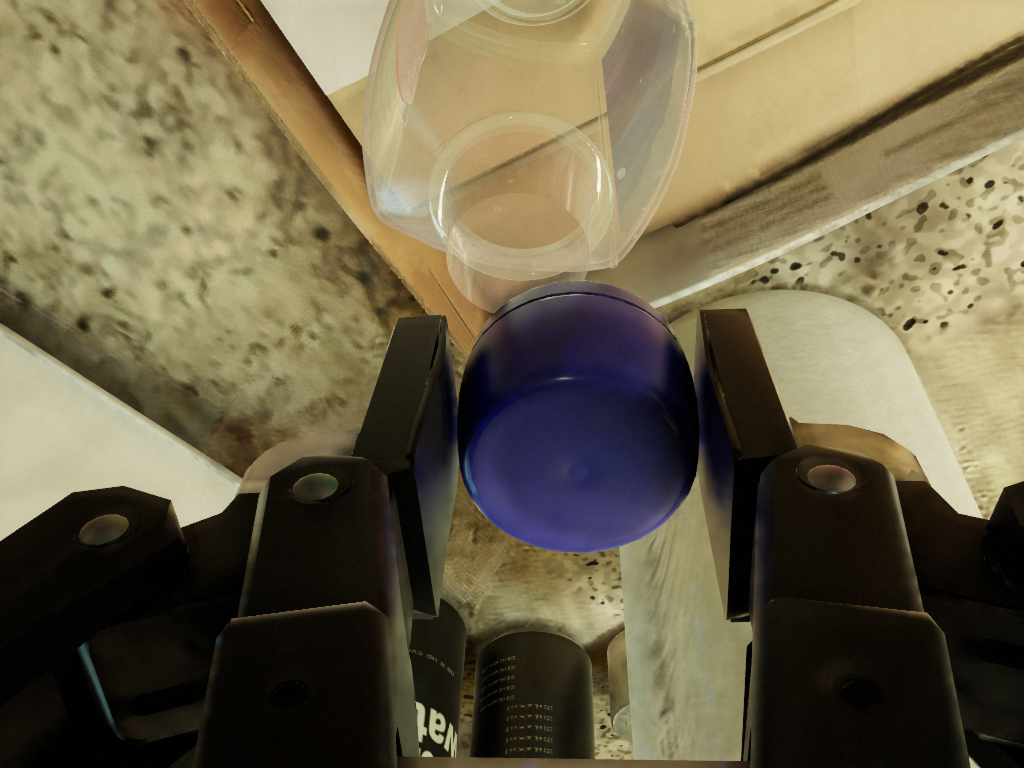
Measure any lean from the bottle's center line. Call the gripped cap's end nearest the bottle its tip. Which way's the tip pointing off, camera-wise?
Away from the camera.
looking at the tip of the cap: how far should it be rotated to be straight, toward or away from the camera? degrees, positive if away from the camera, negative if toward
-5.0°
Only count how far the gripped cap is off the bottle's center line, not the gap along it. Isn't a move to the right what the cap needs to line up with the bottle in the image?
No
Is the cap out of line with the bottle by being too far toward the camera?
No
